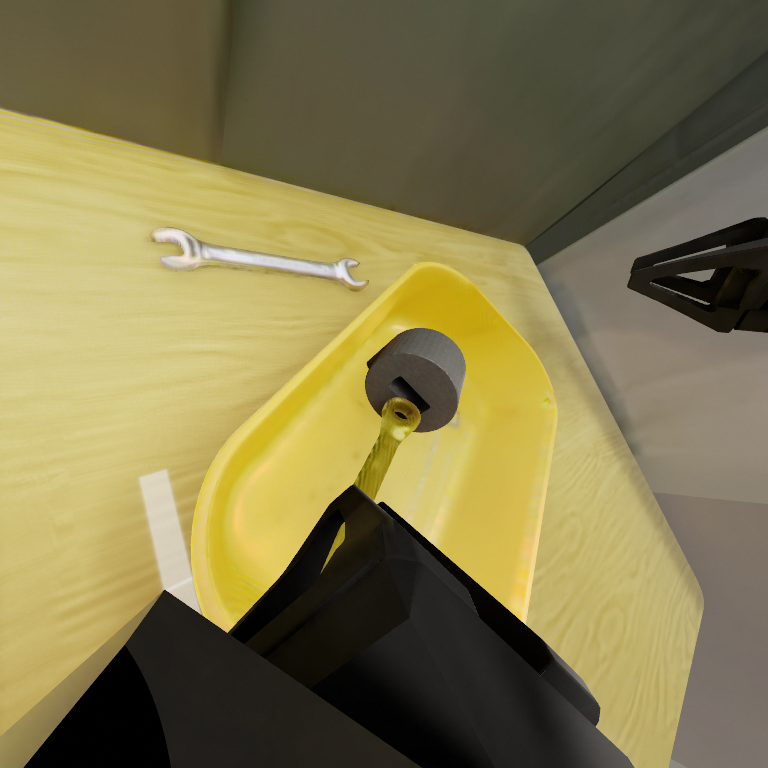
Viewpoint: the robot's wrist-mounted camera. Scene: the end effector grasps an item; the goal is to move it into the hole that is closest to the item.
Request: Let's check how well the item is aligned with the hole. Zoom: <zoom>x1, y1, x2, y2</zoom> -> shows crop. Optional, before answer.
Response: <zoom>320, 340, 480, 500</zoom>
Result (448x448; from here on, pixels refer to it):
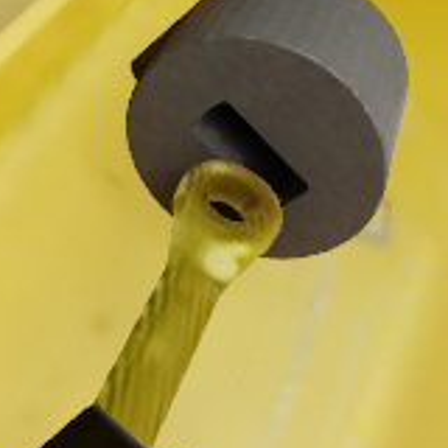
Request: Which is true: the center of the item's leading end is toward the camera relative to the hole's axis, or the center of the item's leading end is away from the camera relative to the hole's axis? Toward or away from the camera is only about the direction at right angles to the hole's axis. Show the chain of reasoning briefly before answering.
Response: Leading end at (242, 178), hole at (249, 157)
Gap along the axis ≈ 1.2 mm
Pushed straight in, it lands at (244, 175)
Its miss has a component of 17.9 px away from the camera
Scale that way ≈ 3.49 px/mm
Offset = 17.9 / 3.49 = 5.1 mm
Final answer: Away
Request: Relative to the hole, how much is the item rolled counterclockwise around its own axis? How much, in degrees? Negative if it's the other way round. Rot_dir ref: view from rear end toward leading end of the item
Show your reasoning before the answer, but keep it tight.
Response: Across its leading end, its midline runs from (220, 166) to (265, 190)
Matched to the hole, that would run from (225, 160) to (259, 195)
So it's rolled about 22° counterclockwise
Final answer: +22
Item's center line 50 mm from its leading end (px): (160, 349)
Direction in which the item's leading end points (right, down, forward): [0.35, -0.54, 0.77]
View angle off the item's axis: 41°
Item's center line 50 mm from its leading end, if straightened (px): (161, 346)
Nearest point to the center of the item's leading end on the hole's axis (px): (247, 160)
